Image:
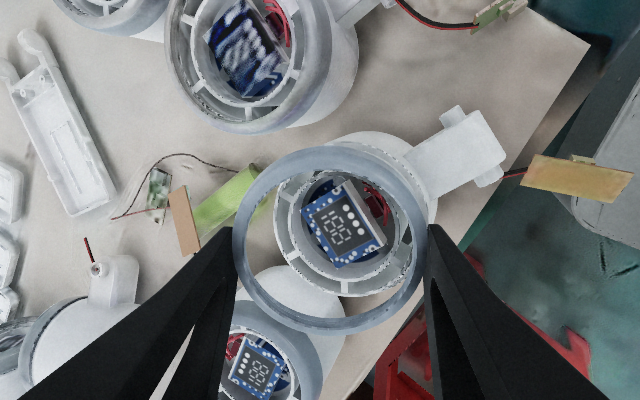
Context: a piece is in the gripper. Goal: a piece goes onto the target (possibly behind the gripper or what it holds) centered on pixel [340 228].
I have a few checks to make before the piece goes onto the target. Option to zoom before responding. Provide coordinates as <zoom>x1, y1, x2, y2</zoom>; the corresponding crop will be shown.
<zoom>200, 120, 480, 400</zoom>
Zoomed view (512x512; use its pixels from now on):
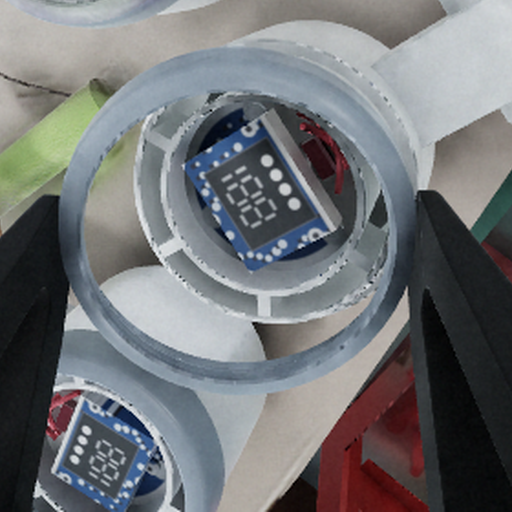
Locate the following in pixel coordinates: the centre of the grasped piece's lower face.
(236, 218)
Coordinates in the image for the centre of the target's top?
(257, 199)
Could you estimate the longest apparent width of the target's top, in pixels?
277
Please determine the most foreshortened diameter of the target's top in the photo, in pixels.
250
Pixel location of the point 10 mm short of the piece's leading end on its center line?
(234, 241)
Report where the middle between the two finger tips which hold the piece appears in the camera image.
(235, 215)
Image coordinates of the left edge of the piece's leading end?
(66, 215)
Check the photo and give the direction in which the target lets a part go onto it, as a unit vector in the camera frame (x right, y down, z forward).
[0.34, -0.24, 0.91]
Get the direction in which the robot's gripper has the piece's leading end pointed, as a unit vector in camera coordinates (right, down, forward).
[0.06, -0.28, 0.96]
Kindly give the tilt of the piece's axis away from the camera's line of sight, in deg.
22.0
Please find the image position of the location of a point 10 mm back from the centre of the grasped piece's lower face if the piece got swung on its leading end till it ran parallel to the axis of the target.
(217, 239)
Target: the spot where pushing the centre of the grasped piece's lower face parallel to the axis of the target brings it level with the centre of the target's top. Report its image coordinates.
(255, 199)
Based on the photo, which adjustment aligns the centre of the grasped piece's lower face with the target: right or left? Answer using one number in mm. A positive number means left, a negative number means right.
-0.4
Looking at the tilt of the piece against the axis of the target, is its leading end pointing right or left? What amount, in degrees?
16.3° left
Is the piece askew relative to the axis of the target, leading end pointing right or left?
Left
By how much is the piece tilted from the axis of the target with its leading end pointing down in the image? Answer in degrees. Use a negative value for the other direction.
-1.2
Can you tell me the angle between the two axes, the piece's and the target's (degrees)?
16.4
